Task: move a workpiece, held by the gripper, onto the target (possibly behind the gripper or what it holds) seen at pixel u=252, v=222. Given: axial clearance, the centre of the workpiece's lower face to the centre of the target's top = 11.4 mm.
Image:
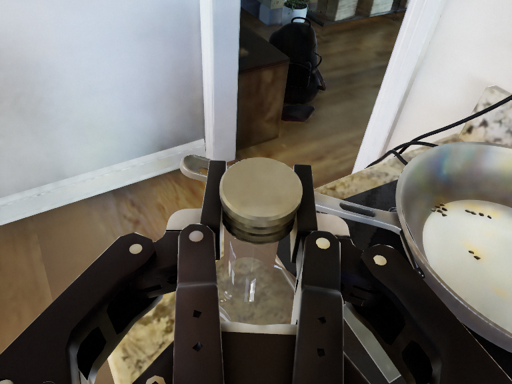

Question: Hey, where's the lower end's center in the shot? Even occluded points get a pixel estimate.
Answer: (258, 212)
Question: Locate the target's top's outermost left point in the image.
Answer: (223, 219)
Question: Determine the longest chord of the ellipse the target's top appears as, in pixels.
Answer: 57
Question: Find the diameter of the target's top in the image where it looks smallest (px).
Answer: 44
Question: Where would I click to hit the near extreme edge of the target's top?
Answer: (250, 246)
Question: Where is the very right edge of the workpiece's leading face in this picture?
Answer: (296, 216)
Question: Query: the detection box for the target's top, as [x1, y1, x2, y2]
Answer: [224, 201, 281, 246]
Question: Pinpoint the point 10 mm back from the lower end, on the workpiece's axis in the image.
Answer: (260, 196)
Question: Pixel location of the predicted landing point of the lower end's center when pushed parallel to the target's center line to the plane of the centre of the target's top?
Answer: (256, 230)
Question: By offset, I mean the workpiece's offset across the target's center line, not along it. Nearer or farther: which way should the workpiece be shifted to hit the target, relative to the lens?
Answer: Farther
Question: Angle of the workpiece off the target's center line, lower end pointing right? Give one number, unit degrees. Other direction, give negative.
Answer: 0
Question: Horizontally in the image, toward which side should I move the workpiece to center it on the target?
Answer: The left.
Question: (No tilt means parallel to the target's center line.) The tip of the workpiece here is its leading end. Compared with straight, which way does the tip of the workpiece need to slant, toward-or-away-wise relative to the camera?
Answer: Toward the camera
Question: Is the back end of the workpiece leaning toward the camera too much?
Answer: Yes
